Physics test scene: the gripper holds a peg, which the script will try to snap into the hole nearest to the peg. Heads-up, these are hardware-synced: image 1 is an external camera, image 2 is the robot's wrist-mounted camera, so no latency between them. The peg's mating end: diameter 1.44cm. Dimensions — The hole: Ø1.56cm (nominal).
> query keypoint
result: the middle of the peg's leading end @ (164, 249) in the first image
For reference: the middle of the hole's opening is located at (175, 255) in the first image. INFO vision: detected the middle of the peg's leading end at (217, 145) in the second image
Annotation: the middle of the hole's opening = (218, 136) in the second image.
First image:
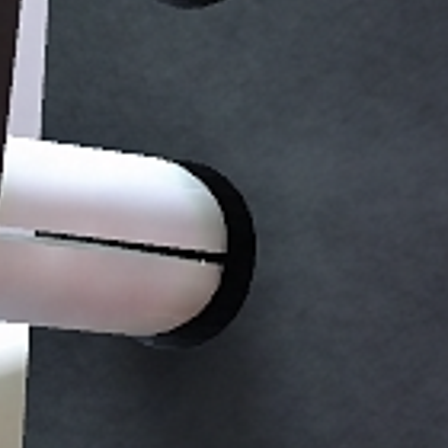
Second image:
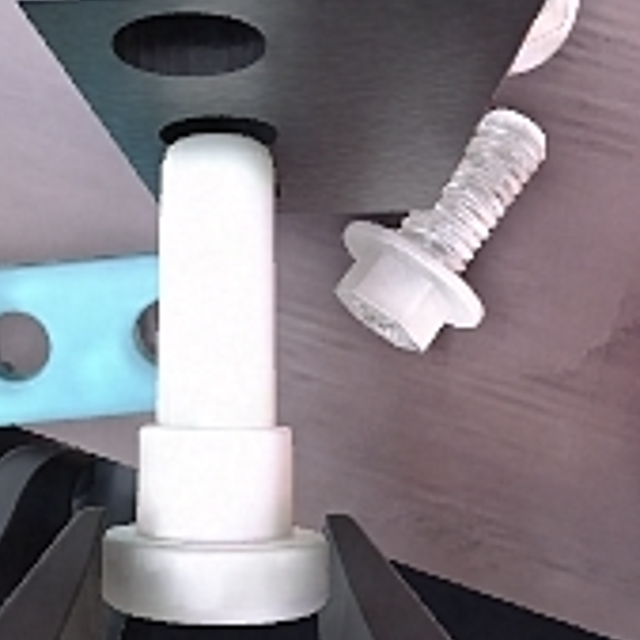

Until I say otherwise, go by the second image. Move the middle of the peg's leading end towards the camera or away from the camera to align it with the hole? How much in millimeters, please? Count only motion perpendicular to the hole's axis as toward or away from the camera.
0.4 mm away
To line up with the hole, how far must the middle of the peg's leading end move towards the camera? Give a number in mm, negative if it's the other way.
-0.4
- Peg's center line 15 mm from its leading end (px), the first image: (58, 236)
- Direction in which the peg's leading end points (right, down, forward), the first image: [0.58, 0.05, 0.81]
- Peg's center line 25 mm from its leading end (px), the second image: (216, 339)
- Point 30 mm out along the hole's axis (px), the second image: (217, 368)
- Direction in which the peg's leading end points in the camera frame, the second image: [0.01, -0.98, 0.19]
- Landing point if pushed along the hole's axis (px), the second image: (217, 135)
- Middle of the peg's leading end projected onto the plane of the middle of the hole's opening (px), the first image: (174, 250)
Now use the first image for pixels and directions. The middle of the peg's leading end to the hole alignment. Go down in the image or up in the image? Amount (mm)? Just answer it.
0.4 mm down
